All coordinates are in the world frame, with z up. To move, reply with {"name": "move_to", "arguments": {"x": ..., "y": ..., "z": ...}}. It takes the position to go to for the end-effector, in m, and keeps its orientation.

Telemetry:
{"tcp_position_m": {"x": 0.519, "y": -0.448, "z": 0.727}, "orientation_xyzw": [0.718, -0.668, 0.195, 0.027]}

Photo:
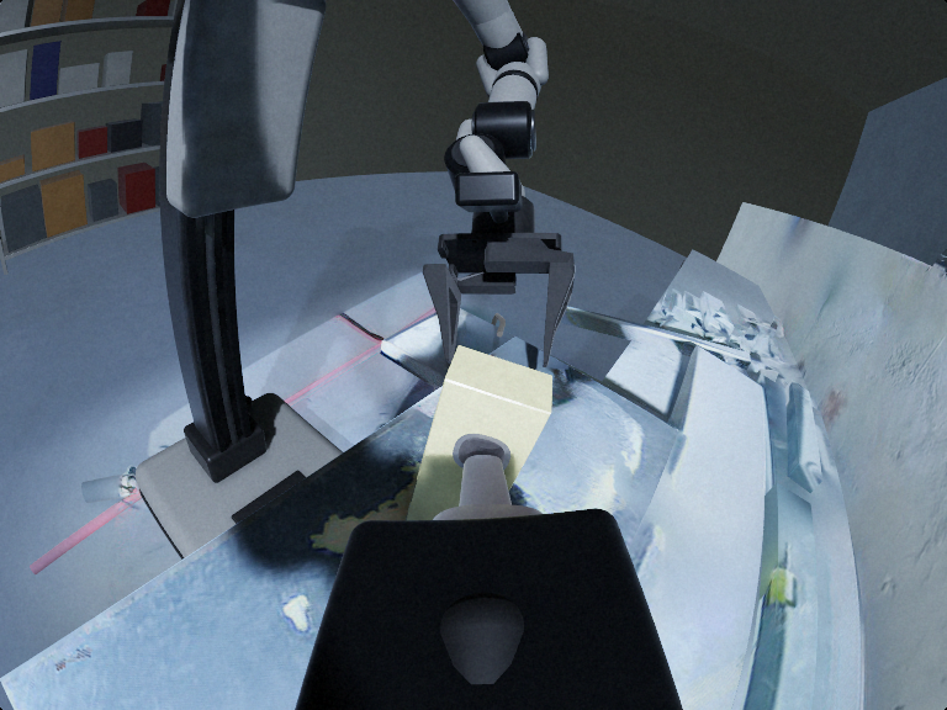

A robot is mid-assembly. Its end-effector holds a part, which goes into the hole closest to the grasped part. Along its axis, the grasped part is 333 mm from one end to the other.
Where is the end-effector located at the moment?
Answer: {"x": 0.519, "y": -0.448, "z": 0.727}
